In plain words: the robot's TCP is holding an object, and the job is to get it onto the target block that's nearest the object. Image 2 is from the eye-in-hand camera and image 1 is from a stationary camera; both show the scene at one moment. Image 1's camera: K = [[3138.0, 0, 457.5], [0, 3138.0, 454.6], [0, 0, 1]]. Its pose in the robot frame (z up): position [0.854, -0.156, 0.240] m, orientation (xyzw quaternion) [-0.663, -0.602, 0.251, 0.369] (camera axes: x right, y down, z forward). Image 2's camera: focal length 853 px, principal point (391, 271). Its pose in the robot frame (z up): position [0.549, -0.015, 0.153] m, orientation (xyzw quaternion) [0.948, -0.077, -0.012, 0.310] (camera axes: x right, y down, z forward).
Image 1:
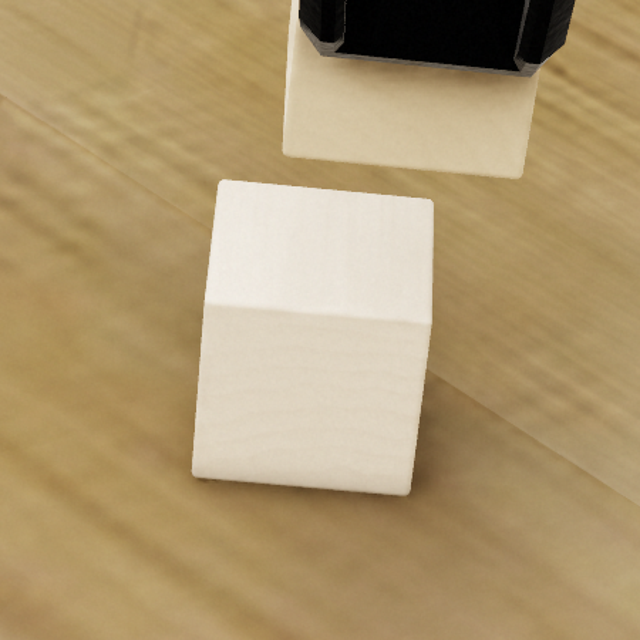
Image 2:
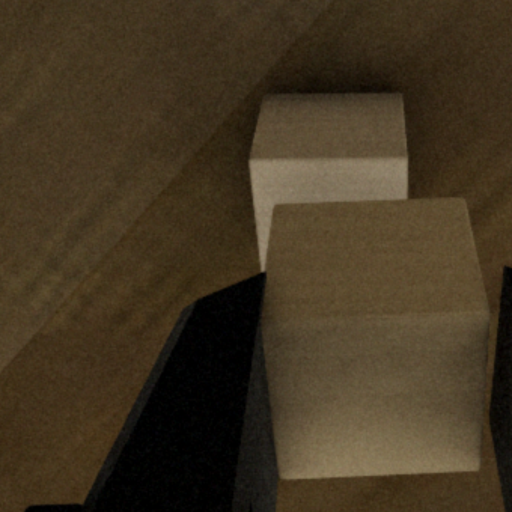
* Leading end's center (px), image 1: (402, 106)
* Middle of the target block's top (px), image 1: (322, 246)
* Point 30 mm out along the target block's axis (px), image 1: (344, 39)
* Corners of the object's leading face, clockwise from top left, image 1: (288, 33), (514, 56), (522, 182), (281, 158)
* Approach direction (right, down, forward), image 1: [-0.11, 0.79, 0.60]
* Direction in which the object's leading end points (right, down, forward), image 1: [-0.13, 0.78, 0.61]
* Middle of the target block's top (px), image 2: (331, 226)
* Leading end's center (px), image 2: (372, 276)
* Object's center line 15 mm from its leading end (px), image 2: (374, 338)
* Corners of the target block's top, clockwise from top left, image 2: (247, 159), (408, 157), (407, 286), (261, 288)
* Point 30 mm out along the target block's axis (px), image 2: (325, 331)
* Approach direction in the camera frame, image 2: [-0.02, -0.59, 0.81]
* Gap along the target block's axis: 26 mm
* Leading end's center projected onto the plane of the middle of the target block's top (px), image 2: (371, 190)
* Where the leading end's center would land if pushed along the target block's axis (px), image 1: (381, 285)
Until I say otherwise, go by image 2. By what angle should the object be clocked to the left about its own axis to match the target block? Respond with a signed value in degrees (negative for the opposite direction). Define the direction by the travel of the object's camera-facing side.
-1
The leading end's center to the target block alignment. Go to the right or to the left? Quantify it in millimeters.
7 mm left
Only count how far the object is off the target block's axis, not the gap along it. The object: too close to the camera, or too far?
Too close
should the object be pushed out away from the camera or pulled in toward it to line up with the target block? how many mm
pushed out away from the camera, 8 mm
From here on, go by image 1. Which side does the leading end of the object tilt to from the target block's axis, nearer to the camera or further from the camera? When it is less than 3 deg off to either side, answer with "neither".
neither
